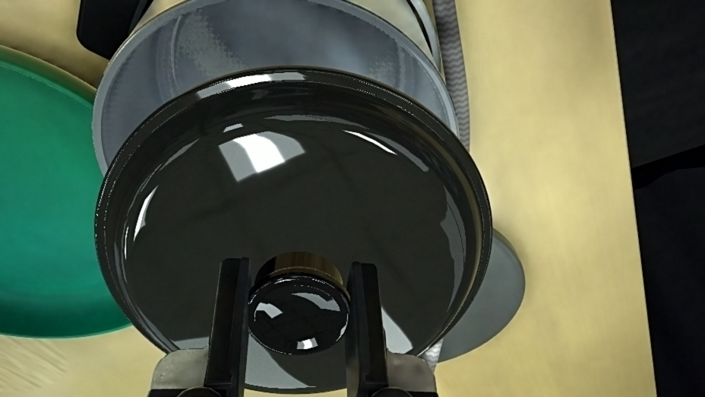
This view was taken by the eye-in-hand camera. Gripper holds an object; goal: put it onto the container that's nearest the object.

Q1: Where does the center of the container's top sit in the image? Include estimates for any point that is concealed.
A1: [280, 166]

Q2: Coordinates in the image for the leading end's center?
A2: [299, 256]

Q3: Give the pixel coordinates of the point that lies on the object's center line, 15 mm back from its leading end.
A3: [298, 287]

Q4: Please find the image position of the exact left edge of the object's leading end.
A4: [97, 247]

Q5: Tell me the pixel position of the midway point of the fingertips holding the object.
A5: [299, 279]

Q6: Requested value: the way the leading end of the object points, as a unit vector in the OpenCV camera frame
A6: [-0.07, -0.54, 0.84]

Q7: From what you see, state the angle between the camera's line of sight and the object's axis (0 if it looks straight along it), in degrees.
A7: 37

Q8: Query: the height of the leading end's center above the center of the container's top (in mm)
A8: 33.7

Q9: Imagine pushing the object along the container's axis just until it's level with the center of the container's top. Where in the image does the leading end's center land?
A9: [301, 185]

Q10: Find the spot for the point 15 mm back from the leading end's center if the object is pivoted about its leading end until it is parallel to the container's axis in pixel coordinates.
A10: [298, 294]

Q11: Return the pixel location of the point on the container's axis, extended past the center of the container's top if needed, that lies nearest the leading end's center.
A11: [275, 236]

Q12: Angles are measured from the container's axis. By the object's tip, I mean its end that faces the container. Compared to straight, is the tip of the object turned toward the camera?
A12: No

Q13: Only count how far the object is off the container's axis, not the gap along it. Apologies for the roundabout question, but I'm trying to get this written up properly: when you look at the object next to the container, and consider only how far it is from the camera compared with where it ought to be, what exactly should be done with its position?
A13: Move it closer to the camera

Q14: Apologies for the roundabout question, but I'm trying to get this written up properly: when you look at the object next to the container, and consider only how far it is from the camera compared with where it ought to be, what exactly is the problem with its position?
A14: It's too far from the camera
